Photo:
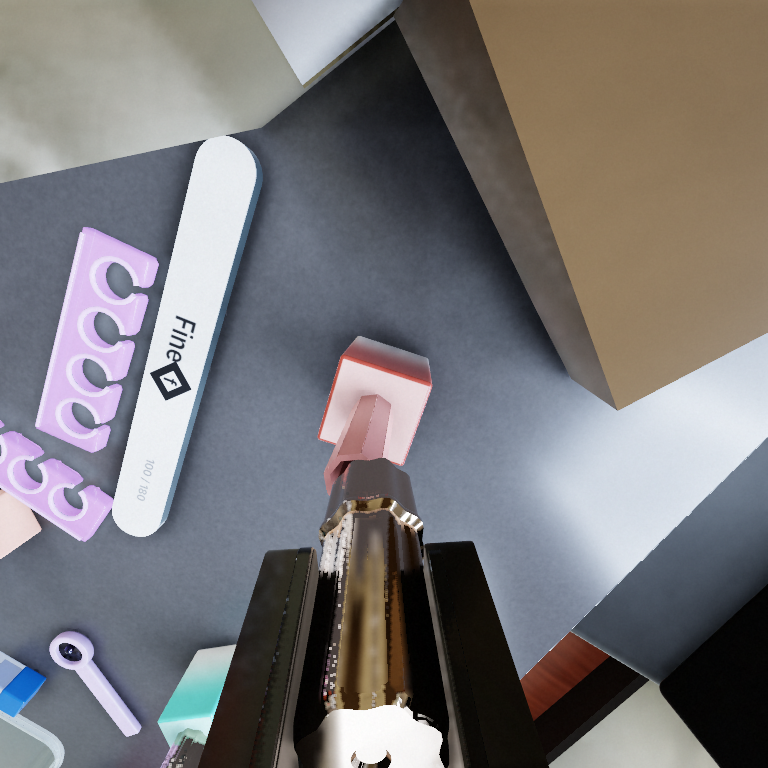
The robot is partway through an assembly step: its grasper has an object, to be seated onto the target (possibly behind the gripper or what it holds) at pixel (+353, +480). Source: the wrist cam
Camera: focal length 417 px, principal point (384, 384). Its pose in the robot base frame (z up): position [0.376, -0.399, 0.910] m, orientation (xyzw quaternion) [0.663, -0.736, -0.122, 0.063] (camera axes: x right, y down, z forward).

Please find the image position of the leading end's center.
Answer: (372, 493)
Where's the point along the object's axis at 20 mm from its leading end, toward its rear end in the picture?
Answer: (372, 560)
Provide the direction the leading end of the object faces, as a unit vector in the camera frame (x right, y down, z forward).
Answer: [-0.02, -0.29, 0.96]
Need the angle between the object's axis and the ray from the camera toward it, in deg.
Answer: 32
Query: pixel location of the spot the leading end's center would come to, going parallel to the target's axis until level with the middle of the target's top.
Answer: (374, 482)
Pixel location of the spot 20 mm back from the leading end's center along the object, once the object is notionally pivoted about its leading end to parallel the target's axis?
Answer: (360, 557)
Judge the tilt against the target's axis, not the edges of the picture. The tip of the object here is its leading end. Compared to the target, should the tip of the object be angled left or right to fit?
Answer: Right.
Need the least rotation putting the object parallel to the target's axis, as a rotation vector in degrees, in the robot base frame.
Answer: [-5, 2, 0]
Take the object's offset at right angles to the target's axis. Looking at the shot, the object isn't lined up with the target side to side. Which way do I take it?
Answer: Left
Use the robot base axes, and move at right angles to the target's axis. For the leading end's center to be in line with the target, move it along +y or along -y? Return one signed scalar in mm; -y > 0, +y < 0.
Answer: -4.5
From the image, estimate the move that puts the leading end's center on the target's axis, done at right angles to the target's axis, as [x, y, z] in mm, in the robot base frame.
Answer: [0.8, 4.5, 0.0]
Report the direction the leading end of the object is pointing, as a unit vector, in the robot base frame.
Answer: [0.04, 0.09, -1.00]
